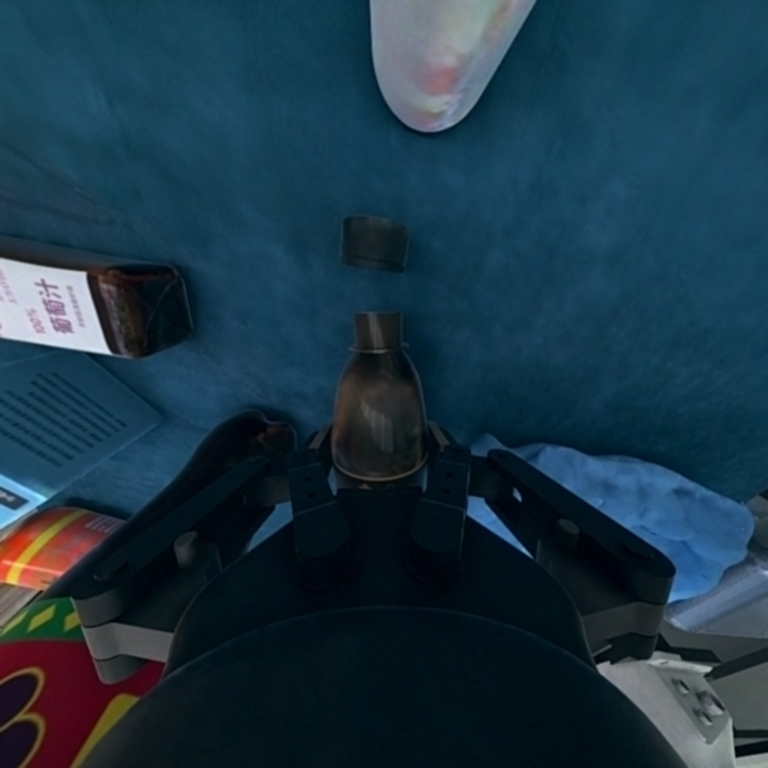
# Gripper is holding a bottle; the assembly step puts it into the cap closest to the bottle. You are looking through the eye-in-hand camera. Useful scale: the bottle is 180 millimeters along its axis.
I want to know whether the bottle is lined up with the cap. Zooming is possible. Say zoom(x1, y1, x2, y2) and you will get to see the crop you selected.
zoom(240, 210, 530, 500)
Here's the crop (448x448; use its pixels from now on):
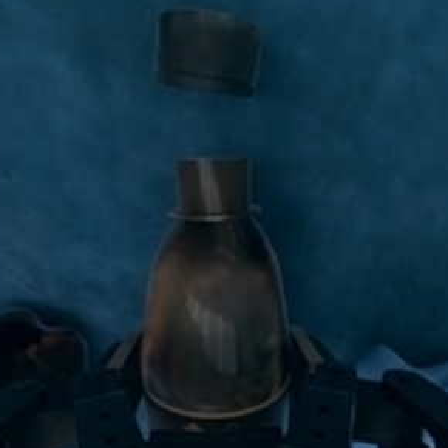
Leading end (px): [212, 158]
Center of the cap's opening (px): [204, 91]
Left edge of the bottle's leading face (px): [174, 158]
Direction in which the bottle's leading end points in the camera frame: [-0.02, -0.95, -0.31]
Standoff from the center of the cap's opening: 19 mm
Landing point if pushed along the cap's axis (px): [220, 93]

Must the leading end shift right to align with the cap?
No

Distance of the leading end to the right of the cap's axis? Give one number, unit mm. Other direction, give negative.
5

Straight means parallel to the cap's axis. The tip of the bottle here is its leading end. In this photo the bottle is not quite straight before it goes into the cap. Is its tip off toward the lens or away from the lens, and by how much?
Away from the lens, 9°

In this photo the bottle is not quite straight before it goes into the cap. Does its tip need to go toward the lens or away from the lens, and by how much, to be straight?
Toward the lens, 9°

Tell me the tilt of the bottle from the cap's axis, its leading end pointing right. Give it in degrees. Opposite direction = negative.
-8

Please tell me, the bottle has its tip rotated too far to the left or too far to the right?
Too far to the left.
